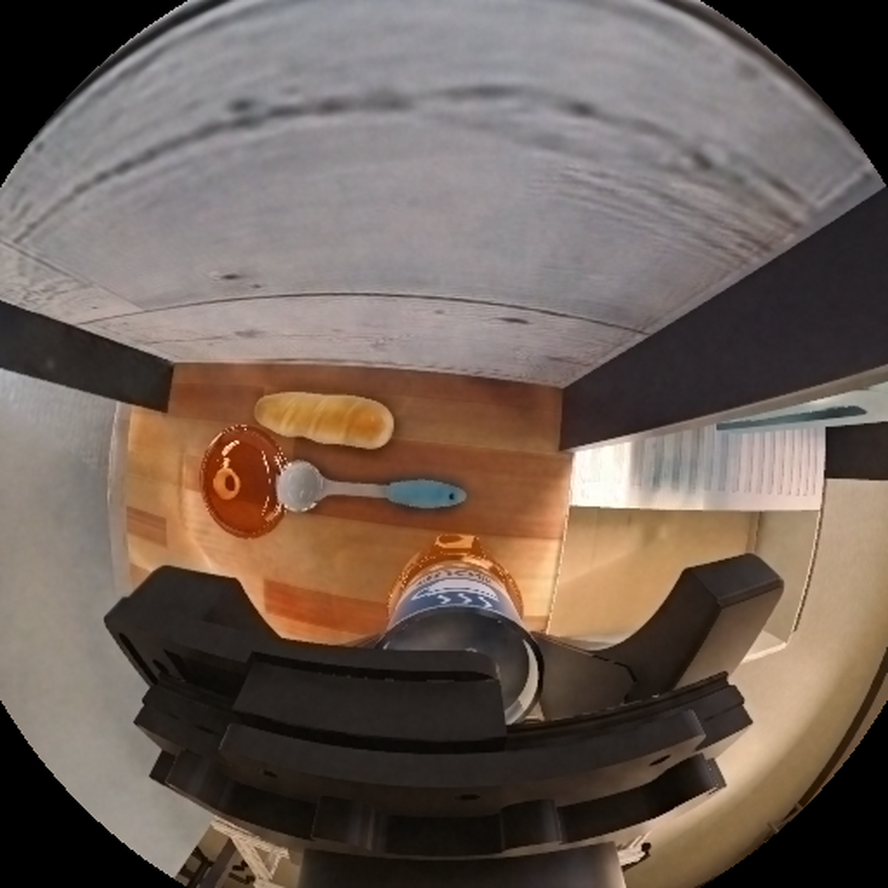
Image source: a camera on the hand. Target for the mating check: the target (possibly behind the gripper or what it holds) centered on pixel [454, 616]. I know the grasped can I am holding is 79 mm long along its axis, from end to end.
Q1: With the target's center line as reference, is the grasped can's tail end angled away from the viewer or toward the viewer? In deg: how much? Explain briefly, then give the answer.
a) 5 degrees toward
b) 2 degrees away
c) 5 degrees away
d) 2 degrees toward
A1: If it were straight, the grasped can would be seen about 26° from end-on
It's seen about 21° from end-on
Its tail end leans 26 - 21 = 5° toward the viewer, so its leading end points away from the viewer
=> a

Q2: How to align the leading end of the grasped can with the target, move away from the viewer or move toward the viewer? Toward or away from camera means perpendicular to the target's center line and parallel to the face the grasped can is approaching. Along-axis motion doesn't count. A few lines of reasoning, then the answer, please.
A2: Leading end at (455, 613), target at (454, 616)
Gap along the axis ≈ 8.3 mm
Pushed straight in, it lands at (454, 607)
Its miss has a component of 8.9 px toward the viewer
Scale that way ≈ 1.44 px/mm
Offset = 8.9 / 1.44 = 6.2 mm
=> away
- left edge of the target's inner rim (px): (389, 616)
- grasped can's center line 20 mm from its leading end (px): (455, 626)
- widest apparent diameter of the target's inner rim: 131 px
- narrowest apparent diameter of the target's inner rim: 113 px
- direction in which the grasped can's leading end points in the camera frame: [0.02, 0.11, 0.99]
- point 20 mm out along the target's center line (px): (455, 631)
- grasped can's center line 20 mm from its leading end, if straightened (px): (455, 628)
